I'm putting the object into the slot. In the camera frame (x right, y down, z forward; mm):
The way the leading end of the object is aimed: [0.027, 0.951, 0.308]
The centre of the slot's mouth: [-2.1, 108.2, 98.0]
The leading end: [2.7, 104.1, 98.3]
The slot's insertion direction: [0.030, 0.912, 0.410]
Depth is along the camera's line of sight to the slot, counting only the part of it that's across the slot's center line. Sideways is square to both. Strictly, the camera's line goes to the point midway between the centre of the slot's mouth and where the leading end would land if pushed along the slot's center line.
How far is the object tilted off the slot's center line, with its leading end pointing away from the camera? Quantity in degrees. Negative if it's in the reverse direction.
-6.2

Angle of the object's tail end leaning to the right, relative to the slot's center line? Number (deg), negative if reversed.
0.7

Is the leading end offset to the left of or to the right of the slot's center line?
Right

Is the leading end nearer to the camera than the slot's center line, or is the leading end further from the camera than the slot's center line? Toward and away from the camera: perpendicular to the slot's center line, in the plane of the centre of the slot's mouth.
Further
